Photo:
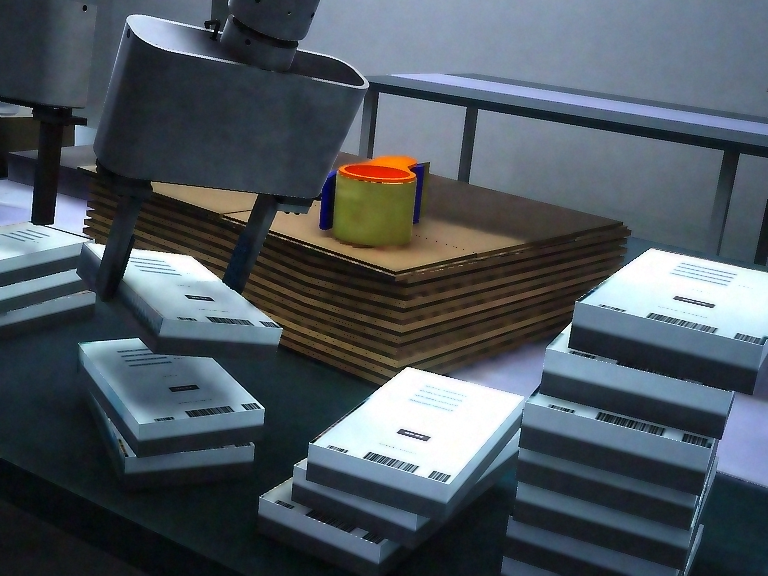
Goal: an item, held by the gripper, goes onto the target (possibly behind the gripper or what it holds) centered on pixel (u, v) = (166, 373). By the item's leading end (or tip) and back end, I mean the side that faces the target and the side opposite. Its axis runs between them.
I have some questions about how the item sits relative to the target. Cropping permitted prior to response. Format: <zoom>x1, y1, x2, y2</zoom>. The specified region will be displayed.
<zoom>40, 180, 370, 510</zoom>
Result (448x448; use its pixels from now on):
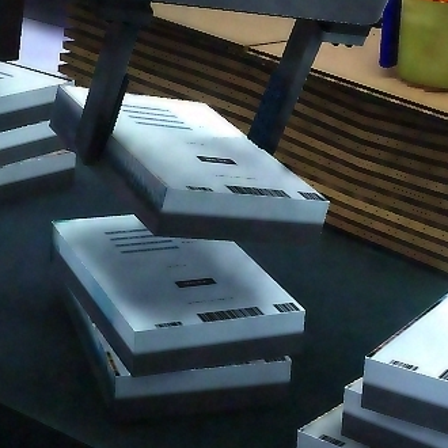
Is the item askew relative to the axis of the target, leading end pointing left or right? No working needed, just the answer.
left
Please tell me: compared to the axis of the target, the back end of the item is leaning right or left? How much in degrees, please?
right, 11 degrees
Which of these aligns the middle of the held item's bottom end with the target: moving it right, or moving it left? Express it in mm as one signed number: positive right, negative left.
-1
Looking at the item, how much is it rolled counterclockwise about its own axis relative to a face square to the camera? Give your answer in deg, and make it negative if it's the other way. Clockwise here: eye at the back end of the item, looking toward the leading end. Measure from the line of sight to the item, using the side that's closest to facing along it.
27
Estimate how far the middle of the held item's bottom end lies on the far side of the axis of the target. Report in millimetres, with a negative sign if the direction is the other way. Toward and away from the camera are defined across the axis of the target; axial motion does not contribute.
-3
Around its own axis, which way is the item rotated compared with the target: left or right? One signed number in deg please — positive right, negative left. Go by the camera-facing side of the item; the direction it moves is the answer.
4
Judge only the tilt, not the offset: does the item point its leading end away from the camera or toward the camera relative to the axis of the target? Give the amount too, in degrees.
toward, 1 degree
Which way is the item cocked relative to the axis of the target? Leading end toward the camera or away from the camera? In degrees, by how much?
toward, 1 degree
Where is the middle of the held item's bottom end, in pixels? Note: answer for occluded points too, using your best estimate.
(177, 183)
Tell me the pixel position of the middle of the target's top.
(171, 263)
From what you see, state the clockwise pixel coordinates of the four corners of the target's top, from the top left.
(50, 221), (200, 208), (306, 309), (134, 331)
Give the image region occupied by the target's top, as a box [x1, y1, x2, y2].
[50, 208, 306, 331]
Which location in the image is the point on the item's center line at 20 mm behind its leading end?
(186, 147)
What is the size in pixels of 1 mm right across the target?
1.9
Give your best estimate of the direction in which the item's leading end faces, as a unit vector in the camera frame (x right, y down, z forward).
[-0.28, 0.93, 0.22]
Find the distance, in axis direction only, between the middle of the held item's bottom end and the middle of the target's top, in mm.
46 mm
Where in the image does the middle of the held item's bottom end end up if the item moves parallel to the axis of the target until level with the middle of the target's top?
(173, 265)
